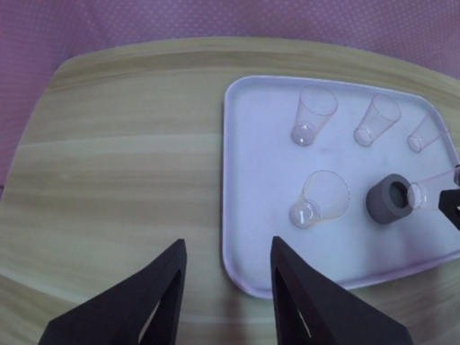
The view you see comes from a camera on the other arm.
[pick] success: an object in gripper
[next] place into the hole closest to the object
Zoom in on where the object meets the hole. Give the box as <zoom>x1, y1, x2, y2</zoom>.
<zoom>350, 150, 450, 250</zoom>
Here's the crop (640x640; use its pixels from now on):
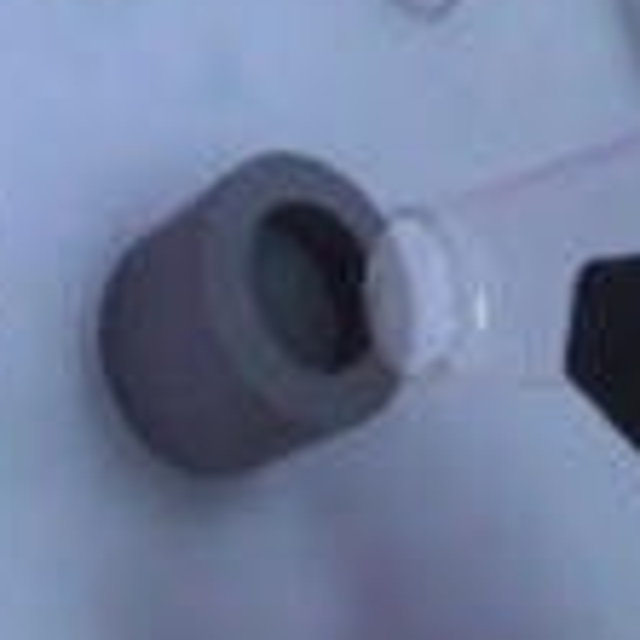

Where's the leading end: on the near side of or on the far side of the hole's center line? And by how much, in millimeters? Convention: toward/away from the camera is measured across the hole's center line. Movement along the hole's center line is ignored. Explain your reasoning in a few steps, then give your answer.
Leading end at (409, 296), hole at (315, 285)
Gap along the axis ≈ 9.2 mm
Pushed straight in, it lands at (369, 318)
Its miss has a component of 35.5 px to the far side
Scale that way ≈ 4.81 px/mm
Offset = 35.5 / 4.81 = 7.4 mm
=> Far side, 7.4 mm

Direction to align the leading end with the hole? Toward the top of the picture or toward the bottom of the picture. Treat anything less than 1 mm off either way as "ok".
Up

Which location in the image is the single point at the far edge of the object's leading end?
(452, 268)

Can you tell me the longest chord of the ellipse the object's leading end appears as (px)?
177 px

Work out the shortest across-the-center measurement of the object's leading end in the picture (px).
96 px

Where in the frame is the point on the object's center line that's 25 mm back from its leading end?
(552, 275)

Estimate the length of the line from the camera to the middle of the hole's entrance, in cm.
22.2 cm

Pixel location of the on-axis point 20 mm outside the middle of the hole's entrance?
(403, 231)

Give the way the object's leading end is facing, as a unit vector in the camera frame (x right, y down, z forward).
[-0.13, 0.17, 0.98]

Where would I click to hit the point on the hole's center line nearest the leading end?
(354, 261)

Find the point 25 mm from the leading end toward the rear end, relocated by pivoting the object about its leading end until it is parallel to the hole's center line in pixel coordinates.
(529, 226)
